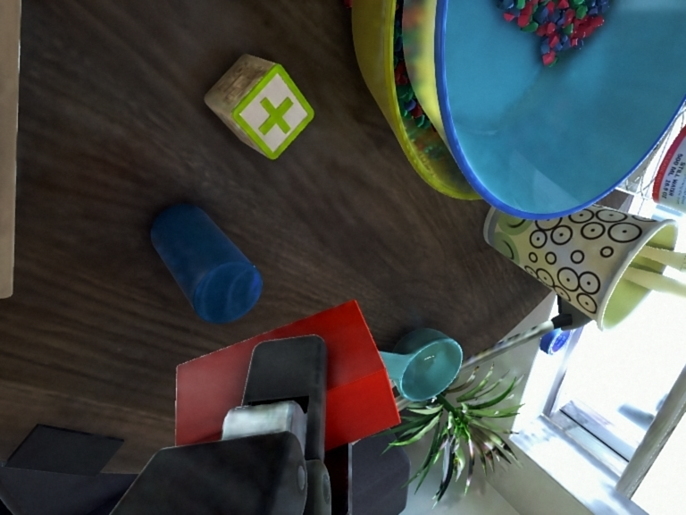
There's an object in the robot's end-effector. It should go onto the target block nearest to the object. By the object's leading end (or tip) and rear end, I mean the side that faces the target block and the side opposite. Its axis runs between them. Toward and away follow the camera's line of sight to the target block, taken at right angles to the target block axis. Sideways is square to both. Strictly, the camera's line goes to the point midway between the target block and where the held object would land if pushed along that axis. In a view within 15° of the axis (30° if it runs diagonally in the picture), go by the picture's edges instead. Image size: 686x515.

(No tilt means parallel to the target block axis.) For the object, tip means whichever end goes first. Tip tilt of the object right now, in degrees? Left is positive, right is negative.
-19°
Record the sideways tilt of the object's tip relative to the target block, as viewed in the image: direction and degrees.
Right, 19°
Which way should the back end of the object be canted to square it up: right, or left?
It should be canted right.
